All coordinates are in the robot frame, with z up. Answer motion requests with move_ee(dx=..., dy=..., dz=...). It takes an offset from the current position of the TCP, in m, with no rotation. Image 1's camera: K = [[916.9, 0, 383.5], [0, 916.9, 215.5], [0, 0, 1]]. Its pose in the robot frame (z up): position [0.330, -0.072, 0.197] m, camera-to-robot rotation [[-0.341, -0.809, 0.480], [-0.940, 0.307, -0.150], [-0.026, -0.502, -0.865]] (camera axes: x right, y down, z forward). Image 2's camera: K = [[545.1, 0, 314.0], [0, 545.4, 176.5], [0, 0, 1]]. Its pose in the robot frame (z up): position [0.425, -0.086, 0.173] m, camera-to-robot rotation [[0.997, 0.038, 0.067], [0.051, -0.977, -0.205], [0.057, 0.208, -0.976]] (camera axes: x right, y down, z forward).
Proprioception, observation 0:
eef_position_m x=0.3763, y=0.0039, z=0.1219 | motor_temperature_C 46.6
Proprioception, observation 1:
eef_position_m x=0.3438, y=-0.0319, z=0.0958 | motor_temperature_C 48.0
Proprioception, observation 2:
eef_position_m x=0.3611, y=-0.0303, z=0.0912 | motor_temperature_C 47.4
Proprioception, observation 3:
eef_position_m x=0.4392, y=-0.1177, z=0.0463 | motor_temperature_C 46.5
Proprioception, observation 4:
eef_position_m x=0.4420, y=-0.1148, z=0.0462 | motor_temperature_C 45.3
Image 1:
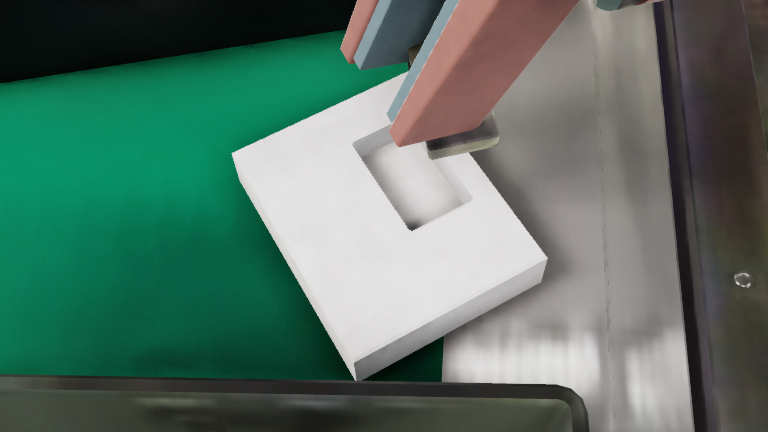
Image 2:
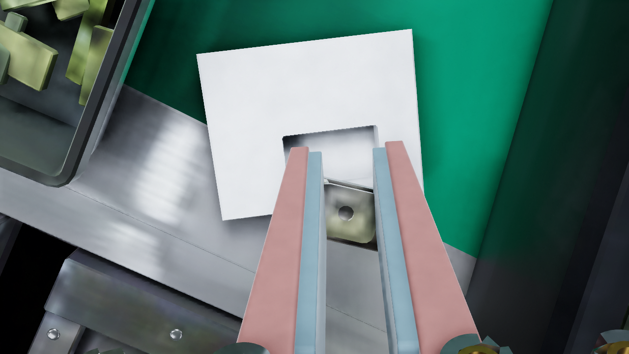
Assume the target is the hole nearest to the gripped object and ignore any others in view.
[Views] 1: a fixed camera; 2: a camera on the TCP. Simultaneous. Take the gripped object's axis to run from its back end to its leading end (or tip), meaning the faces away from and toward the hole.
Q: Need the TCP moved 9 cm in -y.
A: move_ee(dx=0.0000, dy=-0.0900, dz=0.0000)
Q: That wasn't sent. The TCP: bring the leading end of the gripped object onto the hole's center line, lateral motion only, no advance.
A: move_ee(dx=-0.0007, dy=0.0096, dz=0.0000)
